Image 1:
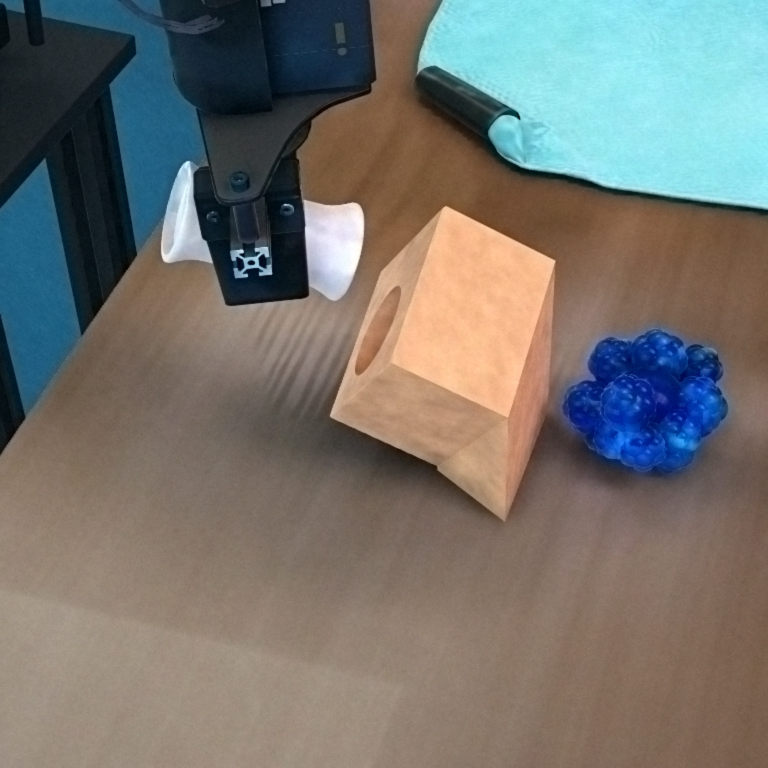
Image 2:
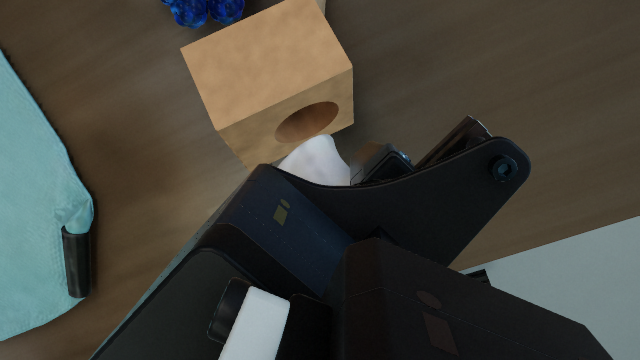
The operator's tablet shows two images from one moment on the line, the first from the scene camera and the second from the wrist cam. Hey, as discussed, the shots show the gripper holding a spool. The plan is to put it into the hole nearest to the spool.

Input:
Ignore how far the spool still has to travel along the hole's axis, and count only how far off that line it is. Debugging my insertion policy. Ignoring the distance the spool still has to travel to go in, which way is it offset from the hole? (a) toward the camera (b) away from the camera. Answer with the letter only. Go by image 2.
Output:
a
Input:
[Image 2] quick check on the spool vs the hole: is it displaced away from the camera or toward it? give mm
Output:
toward the camera, 17.8 mm
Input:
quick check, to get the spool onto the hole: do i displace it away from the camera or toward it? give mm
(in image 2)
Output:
away from the camera, 17.8 mm
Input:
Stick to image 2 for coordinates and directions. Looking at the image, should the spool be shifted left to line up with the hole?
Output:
No
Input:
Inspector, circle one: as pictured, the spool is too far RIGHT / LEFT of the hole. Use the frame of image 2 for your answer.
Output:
Left
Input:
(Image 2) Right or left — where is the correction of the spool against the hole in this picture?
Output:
Right
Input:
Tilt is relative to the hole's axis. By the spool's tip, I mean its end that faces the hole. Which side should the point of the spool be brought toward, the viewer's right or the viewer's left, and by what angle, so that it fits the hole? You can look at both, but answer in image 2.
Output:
The viewer's right, 14°
